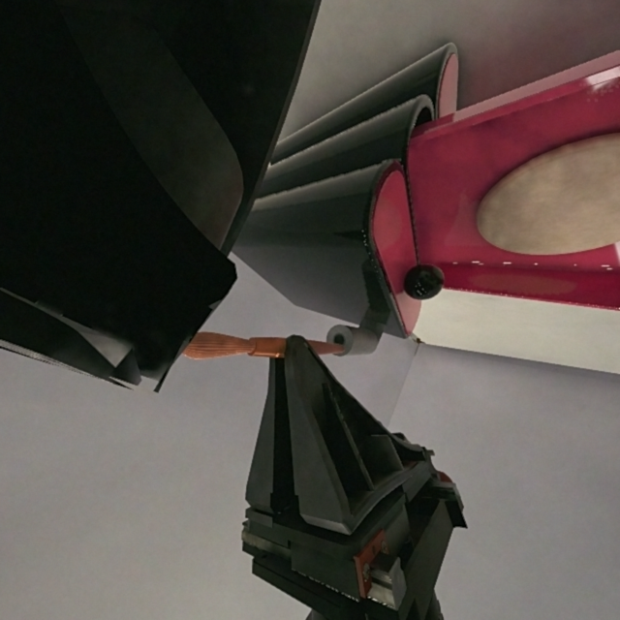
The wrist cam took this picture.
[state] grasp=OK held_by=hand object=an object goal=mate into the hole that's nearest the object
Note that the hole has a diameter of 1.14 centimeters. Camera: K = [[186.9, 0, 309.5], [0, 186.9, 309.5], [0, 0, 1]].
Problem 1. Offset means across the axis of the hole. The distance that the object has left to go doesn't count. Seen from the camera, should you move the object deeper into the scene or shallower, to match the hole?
Deeper

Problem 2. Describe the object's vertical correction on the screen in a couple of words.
Move it up

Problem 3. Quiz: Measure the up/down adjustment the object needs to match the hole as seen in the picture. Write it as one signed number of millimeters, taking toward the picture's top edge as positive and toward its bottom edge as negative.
+7.3 mm

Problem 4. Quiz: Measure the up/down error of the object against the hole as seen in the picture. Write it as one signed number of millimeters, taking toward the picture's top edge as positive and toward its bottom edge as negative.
-7.3 mm
